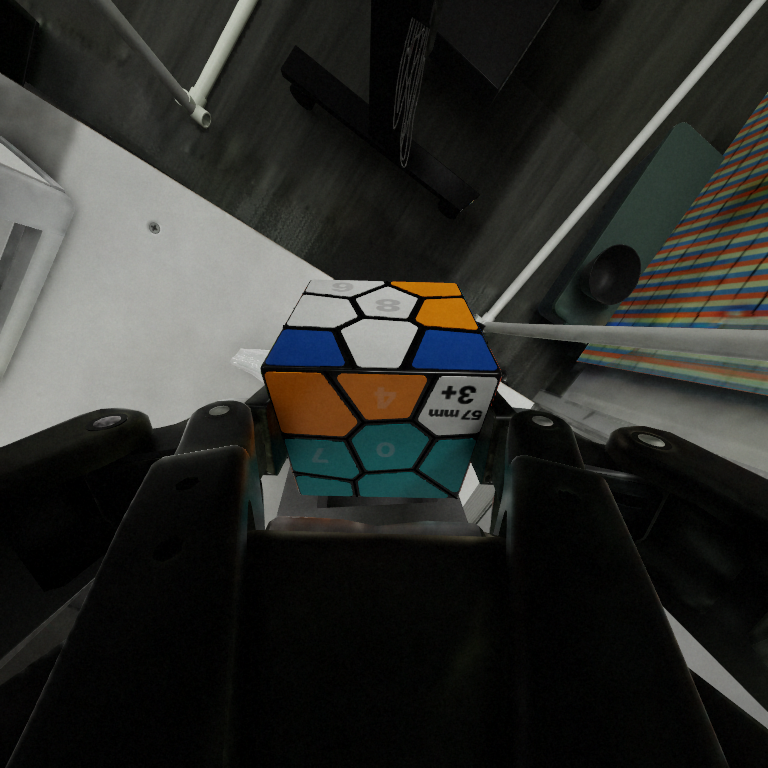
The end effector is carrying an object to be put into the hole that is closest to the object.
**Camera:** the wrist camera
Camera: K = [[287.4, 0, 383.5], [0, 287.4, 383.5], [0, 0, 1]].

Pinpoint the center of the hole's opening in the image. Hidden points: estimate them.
(375, 459)

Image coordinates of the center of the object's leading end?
(380, 436)

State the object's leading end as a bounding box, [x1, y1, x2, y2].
[298, 391, 458, 500]

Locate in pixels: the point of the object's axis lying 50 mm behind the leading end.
(382, 335)

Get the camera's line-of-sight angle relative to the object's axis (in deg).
40 deg

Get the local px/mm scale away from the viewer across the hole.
1.2

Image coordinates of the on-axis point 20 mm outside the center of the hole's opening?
(375, 434)

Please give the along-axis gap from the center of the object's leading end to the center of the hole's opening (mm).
45 mm

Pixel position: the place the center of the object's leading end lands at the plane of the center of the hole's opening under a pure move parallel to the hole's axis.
(379, 502)

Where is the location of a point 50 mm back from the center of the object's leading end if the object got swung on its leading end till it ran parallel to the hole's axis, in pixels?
(382, 326)

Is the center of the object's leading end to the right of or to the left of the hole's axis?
right

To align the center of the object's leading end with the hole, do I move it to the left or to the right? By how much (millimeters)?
left, 2 mm

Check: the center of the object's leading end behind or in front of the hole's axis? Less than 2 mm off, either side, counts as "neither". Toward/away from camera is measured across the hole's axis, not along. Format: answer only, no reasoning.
in front

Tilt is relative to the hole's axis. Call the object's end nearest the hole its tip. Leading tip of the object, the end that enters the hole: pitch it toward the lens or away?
Toward the lens

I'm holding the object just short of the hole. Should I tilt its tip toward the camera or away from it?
Toward the camera.

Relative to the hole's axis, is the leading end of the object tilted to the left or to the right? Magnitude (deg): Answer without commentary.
0 deg

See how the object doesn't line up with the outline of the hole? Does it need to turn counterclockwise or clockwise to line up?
counterclockwise

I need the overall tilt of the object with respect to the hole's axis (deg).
8 deg
